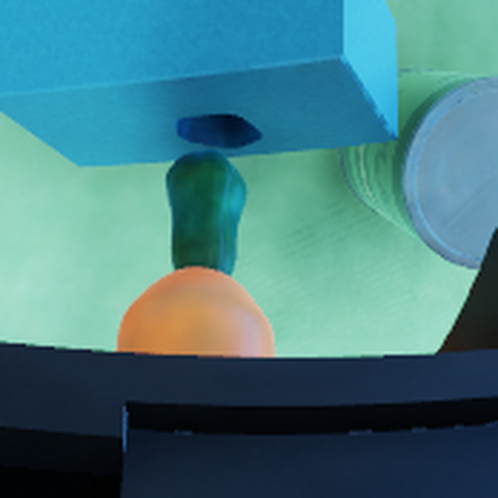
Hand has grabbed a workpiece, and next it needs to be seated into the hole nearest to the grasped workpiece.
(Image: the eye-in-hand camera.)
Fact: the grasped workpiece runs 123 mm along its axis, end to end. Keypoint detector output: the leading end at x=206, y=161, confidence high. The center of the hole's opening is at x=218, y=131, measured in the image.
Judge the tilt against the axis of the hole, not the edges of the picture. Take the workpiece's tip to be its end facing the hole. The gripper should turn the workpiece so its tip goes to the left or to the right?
So the tip goes to the right.

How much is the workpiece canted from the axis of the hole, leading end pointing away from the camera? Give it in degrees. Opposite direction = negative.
+18

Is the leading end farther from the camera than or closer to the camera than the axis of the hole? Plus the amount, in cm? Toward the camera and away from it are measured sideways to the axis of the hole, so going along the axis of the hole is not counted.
farther, 0.64 cm

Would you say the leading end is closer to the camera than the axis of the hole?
no
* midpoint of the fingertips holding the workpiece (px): x=188, y=382
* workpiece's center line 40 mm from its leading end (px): x=197, y=323
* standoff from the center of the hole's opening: 0.47 cm
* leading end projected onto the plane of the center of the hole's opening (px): x=208, y=141
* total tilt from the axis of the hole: 18 degrees
